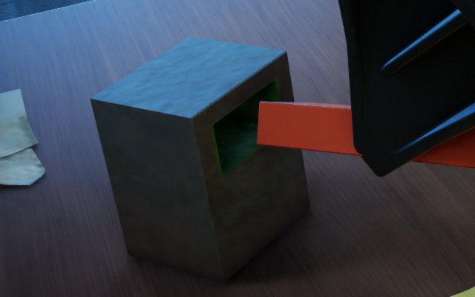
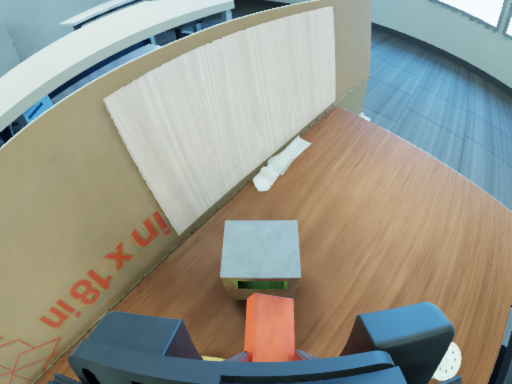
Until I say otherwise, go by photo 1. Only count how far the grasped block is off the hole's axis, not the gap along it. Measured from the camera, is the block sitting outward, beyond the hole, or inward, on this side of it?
Outward

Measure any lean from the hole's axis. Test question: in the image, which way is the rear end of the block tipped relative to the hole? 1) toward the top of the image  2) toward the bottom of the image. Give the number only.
1

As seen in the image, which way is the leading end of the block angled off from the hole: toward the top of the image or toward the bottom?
bottom

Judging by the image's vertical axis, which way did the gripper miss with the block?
Up

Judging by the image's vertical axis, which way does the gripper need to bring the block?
Down

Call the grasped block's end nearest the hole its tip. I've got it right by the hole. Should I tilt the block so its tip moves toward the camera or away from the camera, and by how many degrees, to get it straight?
Tip toward the camera, 3°

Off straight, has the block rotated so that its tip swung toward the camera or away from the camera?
Away from the camera

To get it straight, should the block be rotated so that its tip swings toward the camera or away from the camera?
Toward the camera

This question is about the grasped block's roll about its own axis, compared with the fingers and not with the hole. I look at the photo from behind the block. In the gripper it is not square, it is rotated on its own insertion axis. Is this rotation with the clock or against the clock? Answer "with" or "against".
with

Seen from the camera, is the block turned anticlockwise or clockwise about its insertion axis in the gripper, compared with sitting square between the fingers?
Clockwise

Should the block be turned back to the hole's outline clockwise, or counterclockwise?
counterclockwise
